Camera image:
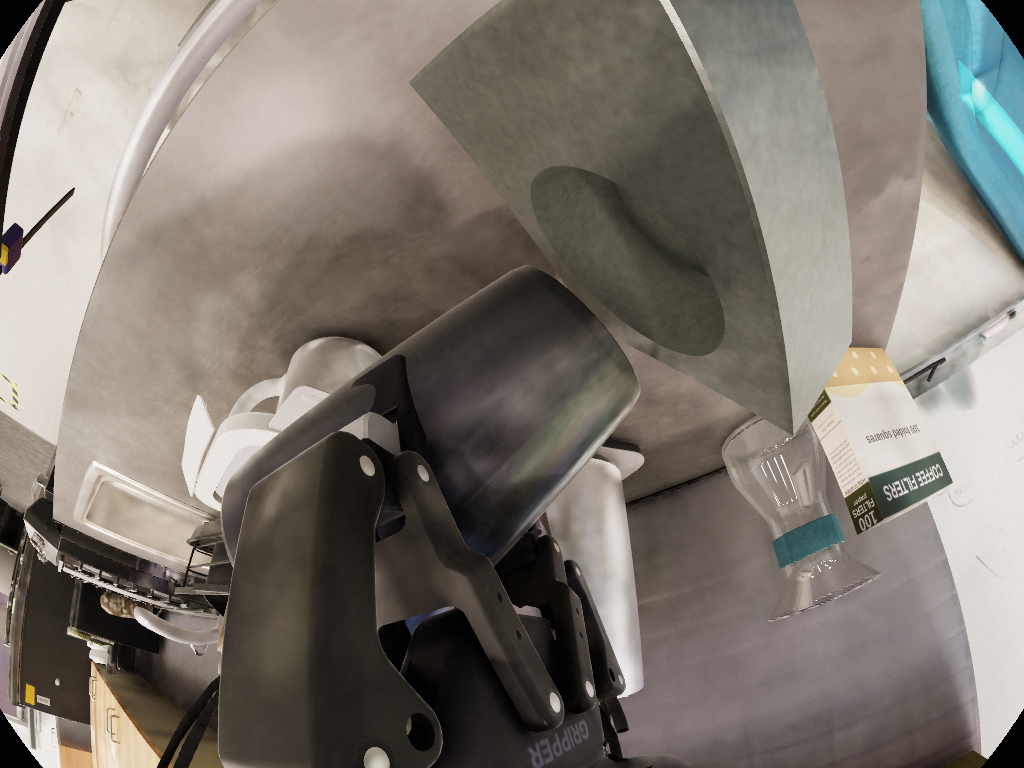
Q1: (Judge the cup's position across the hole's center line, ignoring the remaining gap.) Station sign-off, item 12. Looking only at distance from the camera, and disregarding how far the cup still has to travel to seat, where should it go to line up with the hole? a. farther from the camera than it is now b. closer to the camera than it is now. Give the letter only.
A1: b

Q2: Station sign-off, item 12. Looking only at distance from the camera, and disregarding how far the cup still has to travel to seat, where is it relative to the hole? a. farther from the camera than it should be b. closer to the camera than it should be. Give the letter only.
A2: a

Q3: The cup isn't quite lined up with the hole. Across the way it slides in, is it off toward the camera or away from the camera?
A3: away

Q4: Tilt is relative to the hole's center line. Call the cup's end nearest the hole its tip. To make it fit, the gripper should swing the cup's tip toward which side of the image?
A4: Left

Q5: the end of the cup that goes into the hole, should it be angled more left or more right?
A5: left

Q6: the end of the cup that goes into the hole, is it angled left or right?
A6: right
